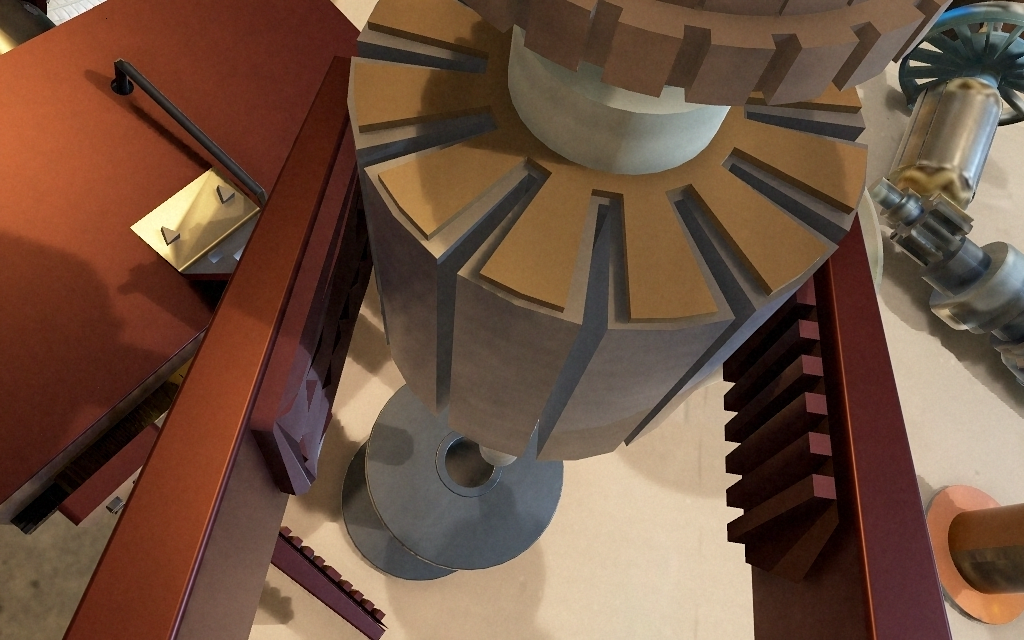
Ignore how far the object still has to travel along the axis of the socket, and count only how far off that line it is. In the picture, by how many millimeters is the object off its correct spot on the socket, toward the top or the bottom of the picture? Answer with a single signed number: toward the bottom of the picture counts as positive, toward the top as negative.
+0.6 mm
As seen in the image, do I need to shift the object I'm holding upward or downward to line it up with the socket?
upward
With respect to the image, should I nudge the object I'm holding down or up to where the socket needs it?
up
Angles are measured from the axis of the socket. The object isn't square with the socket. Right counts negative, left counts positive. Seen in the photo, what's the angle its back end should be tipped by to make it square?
-13°
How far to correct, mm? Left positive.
1.5 mm
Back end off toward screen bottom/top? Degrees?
Toward screen top, 2°
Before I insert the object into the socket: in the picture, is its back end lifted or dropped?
Lifted
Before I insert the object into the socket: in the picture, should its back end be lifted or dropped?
Dropped
